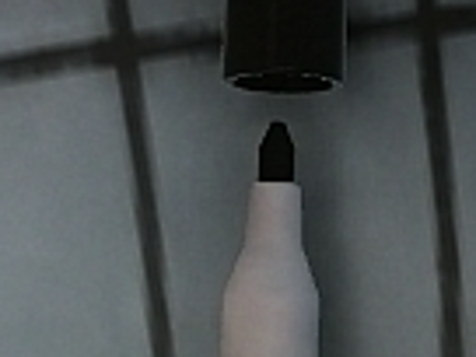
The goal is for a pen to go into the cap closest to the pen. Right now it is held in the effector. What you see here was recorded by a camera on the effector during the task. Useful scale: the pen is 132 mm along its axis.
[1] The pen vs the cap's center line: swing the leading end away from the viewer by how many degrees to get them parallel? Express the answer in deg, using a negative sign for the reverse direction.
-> -1
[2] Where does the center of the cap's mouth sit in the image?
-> (282, 84)
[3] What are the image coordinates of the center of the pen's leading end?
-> (277, 122)
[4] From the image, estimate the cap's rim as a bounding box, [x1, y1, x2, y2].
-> [234, 74, 331, 92]
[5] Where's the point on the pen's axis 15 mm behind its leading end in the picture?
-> (273, 253)
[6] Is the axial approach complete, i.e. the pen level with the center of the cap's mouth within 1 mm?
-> No
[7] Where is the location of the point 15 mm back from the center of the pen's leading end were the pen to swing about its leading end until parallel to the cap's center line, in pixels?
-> (274, 253)
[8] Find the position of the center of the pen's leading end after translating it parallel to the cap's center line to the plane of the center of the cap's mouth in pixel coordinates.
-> (279, 71)
